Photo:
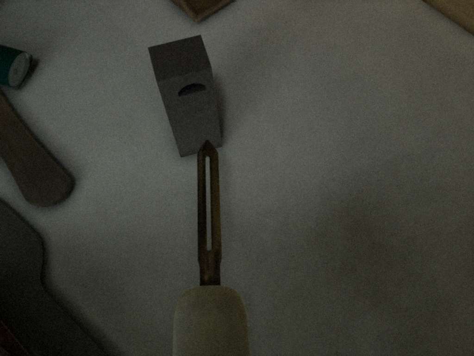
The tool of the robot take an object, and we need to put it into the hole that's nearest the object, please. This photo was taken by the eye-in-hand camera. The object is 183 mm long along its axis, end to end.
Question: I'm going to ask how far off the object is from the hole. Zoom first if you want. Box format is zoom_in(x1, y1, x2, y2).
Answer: zoom_in(130, 40, 280, 190)
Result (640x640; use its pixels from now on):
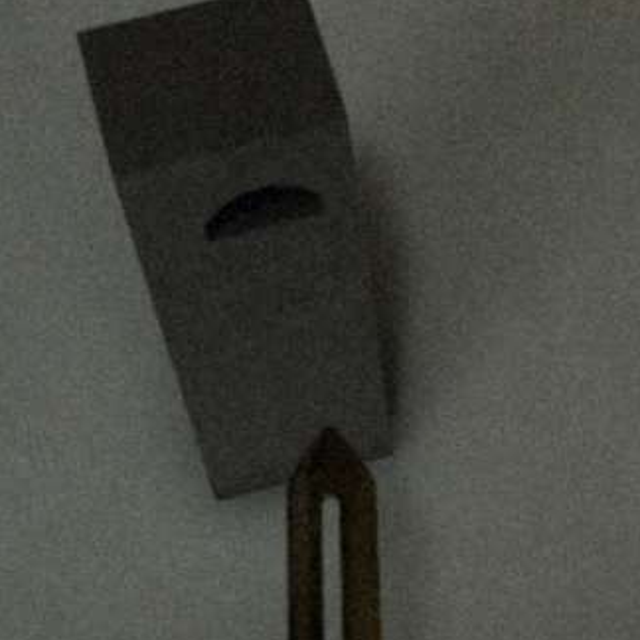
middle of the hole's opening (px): [262, 208]
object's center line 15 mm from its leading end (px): [331, 545]
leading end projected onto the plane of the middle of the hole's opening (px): [264, 209]
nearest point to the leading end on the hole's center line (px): [327, 426]
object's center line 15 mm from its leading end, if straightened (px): [363, 542]
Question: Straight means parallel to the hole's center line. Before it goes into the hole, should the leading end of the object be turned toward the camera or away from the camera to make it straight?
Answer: toward
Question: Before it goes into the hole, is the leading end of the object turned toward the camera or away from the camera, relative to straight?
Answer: away
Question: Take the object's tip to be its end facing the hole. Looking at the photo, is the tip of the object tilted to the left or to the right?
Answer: To the right.
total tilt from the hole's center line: 13°
